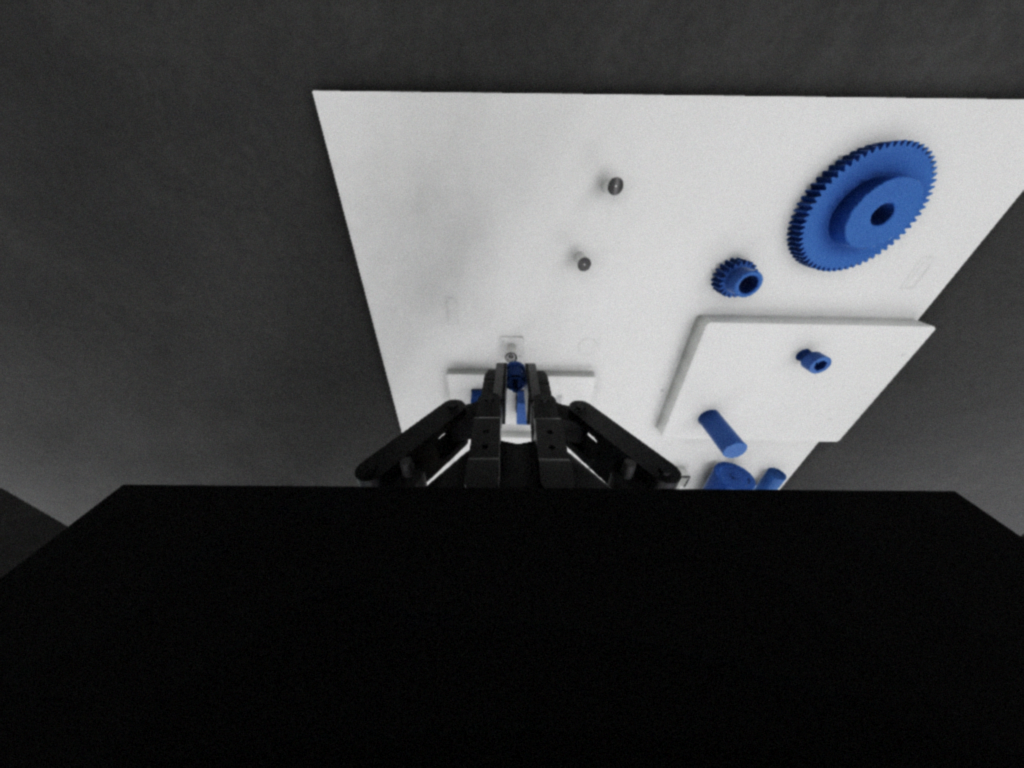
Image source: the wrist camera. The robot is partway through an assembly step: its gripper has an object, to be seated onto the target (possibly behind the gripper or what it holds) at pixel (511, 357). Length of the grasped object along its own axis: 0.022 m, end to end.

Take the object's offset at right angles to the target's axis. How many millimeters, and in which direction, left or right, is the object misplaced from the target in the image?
3.0 mm, right
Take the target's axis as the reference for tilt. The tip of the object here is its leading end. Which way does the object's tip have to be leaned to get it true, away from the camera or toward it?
Away
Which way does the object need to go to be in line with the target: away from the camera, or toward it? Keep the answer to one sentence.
It needs to go toward the camera.
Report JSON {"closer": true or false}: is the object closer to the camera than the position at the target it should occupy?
{"closer": false}
